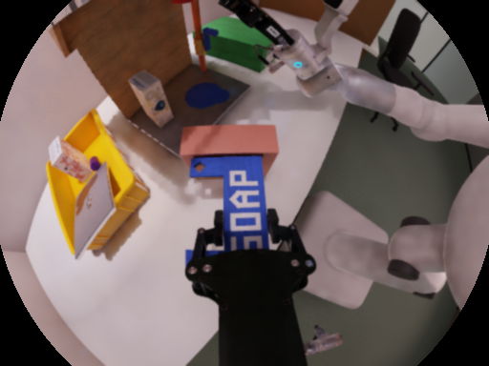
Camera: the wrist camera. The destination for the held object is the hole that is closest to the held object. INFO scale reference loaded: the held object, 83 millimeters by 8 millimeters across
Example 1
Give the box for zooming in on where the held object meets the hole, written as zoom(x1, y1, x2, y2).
zoom(170, 130, 300, 260)
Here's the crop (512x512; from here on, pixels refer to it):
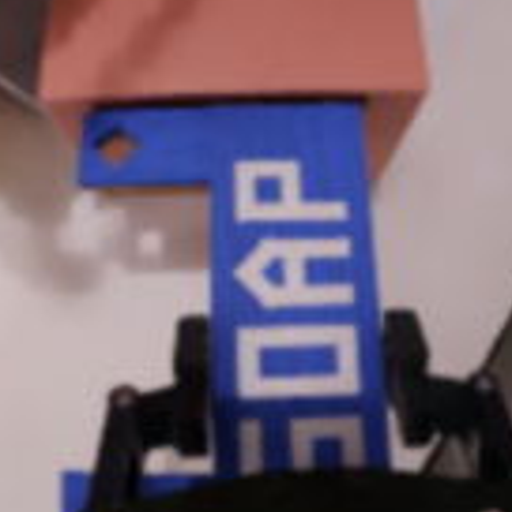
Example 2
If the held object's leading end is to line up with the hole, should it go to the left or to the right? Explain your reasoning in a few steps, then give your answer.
Leading end at (221, 112), hole at (230, 104)
Gap along the axis ≈ 3.0 mm
Pushed straight in, it lands at (221, 103)
Its miss has a component of 9.0 px to the left
Scale that way ≈ 3.32 px/mm
Offset = 9.0 / 3.32 = 2.7 mm
So: Right
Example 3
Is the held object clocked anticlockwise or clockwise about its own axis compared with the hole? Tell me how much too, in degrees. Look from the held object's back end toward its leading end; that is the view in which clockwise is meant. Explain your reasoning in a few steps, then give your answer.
Across its leading end, its midline runs from (86, 116) to (358, 110)
Matched to the hole, that would run from (86, 115) to (358, 111)
So it's rolled about 1° anticlockwise
So: Anticlockwise, 1°
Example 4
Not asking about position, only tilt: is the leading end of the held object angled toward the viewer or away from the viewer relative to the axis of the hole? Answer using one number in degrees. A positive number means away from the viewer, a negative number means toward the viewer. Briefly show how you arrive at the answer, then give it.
If it were straight, the held object would be seen about 65° from end-on
It's seen about 59° from end-on
Its back end leans 65 - 59 = 6° toward the viewer, so its leading end points away from the viewer
So: 6
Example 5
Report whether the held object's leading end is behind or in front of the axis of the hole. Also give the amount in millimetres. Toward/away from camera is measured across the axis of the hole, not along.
Can't tell exactly from this view: probably between 8.0 mm in front and 4.0 mm behind. A closer look or another angle would help.
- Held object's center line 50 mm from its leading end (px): (220, 271)
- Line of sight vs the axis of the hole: 65°
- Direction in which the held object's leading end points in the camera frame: [-0.04, -0.92, 0.39]
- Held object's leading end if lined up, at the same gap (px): (230, 113)
